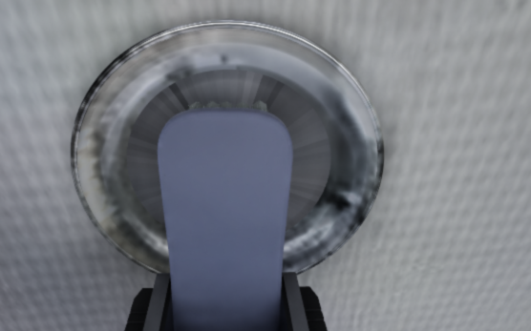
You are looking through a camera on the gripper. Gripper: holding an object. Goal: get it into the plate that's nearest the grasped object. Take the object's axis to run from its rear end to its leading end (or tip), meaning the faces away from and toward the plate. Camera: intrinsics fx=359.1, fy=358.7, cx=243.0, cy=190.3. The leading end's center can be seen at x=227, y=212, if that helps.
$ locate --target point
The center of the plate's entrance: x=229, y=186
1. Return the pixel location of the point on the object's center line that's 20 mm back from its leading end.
x=227, y=240
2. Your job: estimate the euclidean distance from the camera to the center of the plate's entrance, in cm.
16.0 cm
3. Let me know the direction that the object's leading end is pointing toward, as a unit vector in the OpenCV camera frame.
[-0.03, -0.44, 0.90]
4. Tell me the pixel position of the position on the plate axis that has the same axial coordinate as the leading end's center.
x=229, y=212
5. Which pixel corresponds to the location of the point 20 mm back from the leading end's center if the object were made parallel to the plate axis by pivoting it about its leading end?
x=227, y=246
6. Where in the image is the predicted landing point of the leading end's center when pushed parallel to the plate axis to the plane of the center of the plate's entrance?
x=227, y=186
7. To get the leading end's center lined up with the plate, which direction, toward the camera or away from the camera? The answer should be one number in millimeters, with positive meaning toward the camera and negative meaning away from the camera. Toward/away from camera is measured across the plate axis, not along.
0.1
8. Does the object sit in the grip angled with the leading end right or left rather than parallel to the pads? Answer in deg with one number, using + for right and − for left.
0.3
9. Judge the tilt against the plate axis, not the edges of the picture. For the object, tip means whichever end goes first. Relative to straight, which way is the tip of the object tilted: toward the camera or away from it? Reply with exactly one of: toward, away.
away
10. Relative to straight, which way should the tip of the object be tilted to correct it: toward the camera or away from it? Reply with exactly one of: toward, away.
toward
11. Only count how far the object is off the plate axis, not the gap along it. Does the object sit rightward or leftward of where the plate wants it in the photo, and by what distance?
Leftward, 0.8 mm
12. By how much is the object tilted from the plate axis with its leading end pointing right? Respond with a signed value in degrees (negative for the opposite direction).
0.4
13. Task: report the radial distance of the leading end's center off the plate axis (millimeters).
0.8
